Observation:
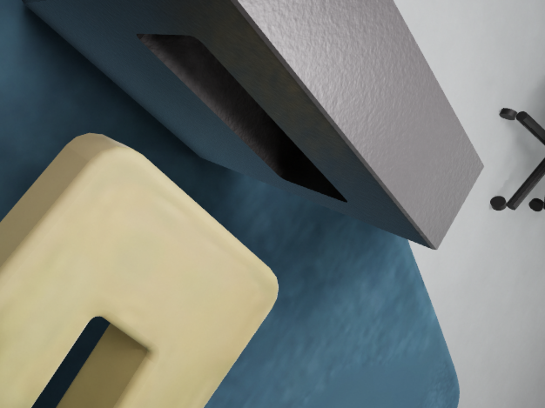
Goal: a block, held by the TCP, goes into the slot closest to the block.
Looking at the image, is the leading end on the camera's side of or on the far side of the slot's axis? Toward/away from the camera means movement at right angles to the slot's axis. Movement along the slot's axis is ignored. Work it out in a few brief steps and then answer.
Leading end at [192, 205], slot at [248, 124]
Gap along the axis ≈ 26.7 mm
Pushed straight in, it lands at [243, 131]
Its miss has a component of 9.3 px away from the camera
Scale that way ≈ 0.89 px/mm
Offset = 9.3 / 0.89 = 10.4 mm
So: Far side
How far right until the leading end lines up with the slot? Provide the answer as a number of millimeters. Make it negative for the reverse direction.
+0.2
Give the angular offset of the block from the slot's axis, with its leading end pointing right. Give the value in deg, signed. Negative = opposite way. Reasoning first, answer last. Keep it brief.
Leading end at [192, 205]
50 mm back along its center line: [76, 349]
If it were straight, that would be at [87, 357]
The difference has a component of 13.5 px left
At about 3.69 px/mm, that's 13.5 / 3.69 = 3.7 mm
Its rear end leans asin(3.7 / 50) = 4° that way, so its leading end points right
So: +4
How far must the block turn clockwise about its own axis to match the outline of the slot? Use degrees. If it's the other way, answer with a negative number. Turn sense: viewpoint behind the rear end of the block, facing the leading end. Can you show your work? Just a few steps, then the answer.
Across its leading end, its midline runs from [113, 135] to [256, 261]
Matched to the slot, that would run from [118, 138] to [250, 257]
So it's rolled about 7° counterclockwise
So: +7
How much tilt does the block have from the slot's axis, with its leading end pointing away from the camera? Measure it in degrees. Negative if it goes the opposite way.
+1
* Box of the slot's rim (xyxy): [133, 33, 350, 204]
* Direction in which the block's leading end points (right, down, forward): [0.61, -0.76, 0.20]
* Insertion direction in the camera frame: [0.56, -0.81, 0.19]
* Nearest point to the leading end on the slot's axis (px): [194, 203]
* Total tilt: 4 degrees
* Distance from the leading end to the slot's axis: 10.4 mm
